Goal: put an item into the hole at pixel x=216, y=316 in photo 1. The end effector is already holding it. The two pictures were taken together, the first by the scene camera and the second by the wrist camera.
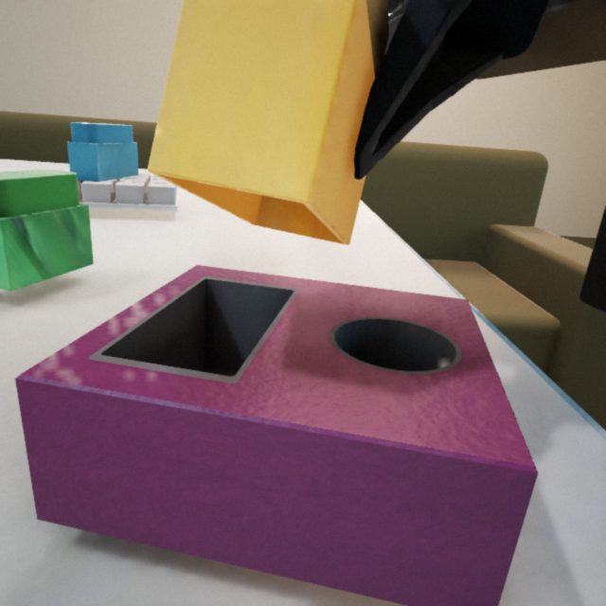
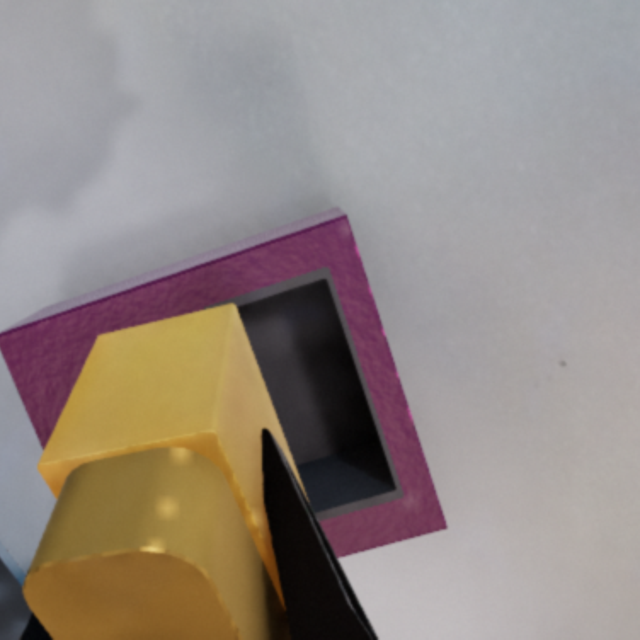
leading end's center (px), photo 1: (272, 217)
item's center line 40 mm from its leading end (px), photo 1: (311, 48)
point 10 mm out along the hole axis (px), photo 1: (216, 283)
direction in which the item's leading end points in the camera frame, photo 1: [-0.23, 0.97, 0.05]
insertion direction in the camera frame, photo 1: [-0.07, 0.94, 0.34]
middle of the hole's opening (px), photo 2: (305, 404)
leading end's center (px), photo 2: (212, 429)
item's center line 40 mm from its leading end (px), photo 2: (187, 584)
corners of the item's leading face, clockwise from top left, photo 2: (96, 334), (234, 301), (312, 510), (195, 529)
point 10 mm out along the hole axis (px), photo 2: (305, 417)
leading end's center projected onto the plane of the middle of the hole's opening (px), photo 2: (227, 383)
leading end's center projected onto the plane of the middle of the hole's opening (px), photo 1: (266, 342)
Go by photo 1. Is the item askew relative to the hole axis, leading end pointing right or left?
left
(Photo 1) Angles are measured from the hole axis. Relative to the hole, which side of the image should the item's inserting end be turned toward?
Right
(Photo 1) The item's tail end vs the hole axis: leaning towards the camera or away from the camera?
away
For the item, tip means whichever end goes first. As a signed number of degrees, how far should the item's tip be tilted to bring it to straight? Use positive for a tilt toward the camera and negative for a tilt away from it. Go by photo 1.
-15.7°
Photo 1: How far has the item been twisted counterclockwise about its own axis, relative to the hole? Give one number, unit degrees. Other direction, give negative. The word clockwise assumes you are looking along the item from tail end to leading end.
-3.3
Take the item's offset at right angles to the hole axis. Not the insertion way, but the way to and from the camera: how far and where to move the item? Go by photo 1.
17.6 mm farther from the camera
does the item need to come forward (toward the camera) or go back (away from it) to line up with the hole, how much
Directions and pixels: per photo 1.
back, 17.6 mm
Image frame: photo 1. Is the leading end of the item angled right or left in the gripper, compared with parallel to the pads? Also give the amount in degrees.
left, 0.6°
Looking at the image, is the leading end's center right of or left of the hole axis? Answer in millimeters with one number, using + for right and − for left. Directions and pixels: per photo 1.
13.8
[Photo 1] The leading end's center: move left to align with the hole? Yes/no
yes
